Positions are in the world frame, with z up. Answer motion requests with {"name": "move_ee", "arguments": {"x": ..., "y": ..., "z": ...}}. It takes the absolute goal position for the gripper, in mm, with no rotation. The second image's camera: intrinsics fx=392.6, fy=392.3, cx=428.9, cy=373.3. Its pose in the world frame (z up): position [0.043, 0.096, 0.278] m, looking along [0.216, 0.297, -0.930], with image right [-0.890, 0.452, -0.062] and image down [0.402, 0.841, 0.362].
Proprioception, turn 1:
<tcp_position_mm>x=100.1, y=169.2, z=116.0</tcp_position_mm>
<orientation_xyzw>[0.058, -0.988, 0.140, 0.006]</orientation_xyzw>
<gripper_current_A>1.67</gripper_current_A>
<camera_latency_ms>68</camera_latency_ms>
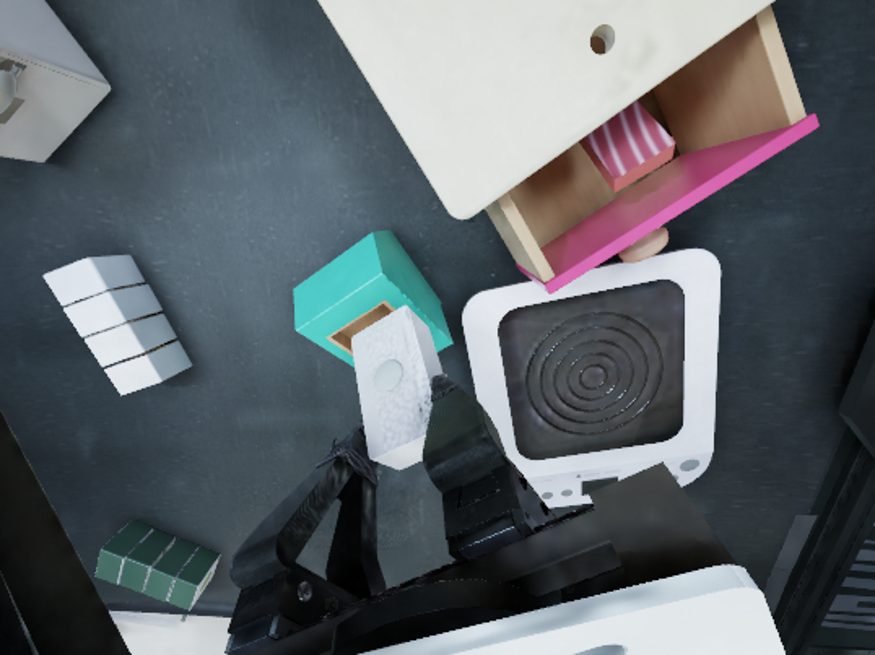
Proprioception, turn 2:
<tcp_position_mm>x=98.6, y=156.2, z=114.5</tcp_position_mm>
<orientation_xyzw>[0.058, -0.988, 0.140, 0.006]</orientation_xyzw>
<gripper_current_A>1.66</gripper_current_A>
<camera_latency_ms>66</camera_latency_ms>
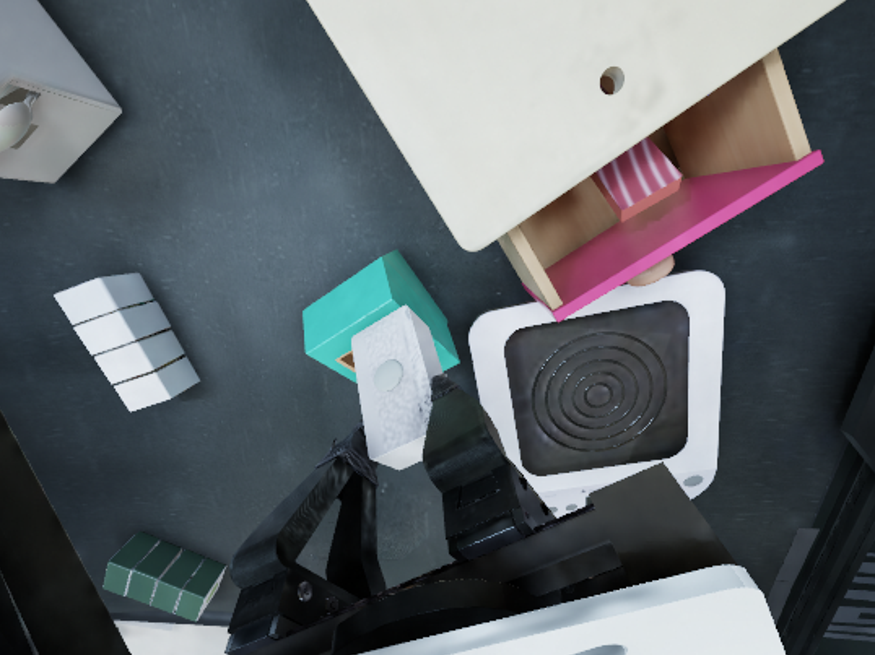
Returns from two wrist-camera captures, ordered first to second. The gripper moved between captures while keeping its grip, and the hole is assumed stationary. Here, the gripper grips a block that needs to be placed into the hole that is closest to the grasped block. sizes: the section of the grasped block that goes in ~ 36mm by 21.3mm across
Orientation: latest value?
[0.058, -0.988, 0.140, 0.006]
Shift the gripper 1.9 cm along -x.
{"name": "move_ee", "arguments": {"x": 79.6, "y": 156.2, "z": 114.5}}
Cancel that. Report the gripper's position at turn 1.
x=100.1, y=169.2, z=116.0
